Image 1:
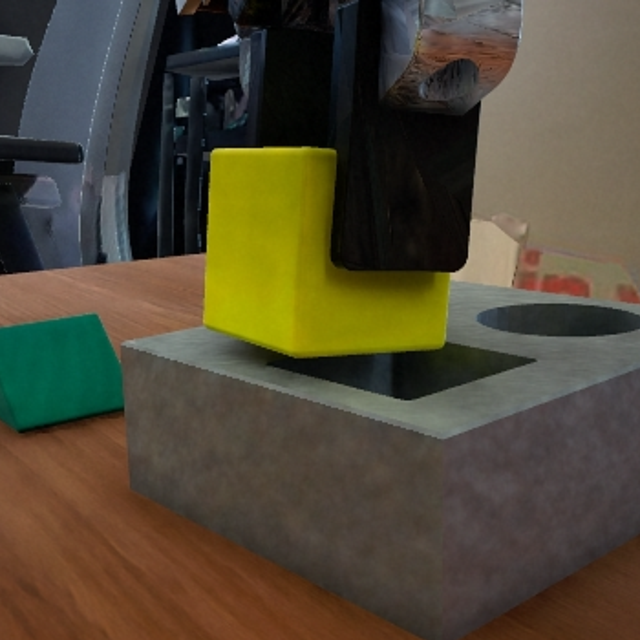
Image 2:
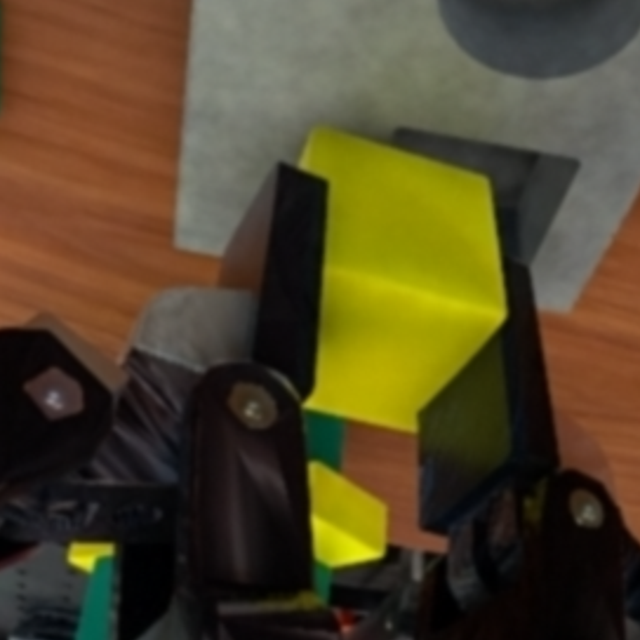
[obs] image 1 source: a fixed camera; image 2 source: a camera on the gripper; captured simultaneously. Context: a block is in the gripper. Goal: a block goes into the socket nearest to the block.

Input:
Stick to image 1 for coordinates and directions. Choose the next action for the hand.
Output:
Tilt the block's tail end 5 degrees left and 4 degrees closer to the camera, pivoting on its leading end. Roll it 9 degrees counterclockwise, as seen from its tail end. Move the block 12.4 mm right and 8.3 mm closer to the camera. Then slide it straight in.

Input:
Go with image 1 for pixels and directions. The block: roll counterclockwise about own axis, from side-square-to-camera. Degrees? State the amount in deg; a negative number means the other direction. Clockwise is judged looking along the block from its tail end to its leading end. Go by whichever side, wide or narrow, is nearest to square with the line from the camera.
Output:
35

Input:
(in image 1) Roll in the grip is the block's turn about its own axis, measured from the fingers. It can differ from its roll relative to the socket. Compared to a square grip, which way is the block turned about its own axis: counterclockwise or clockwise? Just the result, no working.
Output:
counterclockwise

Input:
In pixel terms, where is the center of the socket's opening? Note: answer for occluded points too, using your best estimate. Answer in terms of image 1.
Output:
(399, 362)

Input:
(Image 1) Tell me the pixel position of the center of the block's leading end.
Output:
(320, 339)

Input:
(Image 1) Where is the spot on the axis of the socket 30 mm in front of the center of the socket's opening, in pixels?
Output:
(398, 163)

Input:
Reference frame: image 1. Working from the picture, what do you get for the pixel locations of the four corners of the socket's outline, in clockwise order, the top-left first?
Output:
(262, 363), (394, 332), (540, 360), (406, 402)

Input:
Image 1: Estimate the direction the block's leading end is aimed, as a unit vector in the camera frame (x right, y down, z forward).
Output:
[-0.05, 0.99, 0.15]

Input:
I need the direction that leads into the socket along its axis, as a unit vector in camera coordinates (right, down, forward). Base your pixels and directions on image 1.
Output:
[0.03, 0.98, 0.21]

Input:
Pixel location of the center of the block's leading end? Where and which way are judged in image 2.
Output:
(371, 217)

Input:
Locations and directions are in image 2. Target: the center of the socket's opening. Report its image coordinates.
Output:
(464, 211)

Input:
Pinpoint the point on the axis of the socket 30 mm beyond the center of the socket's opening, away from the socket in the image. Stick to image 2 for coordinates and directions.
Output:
(468, 366)

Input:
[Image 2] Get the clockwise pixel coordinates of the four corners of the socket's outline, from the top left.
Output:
(394, 125), (583, 159), (521, 283), (355, 256)

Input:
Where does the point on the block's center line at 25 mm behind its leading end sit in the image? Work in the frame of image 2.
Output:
(367, 333)

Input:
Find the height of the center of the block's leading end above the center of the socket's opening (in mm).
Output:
1.9 mm

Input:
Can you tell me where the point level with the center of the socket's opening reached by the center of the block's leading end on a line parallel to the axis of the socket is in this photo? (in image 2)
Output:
(371, 208)

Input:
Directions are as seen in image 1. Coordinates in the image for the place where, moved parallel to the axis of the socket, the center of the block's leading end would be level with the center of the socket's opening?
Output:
(320, 350)

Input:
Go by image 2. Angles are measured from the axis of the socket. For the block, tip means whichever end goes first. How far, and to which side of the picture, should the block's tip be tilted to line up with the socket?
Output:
2° to the right

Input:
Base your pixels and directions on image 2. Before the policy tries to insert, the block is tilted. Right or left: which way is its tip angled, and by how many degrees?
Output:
Left, 2 degrees
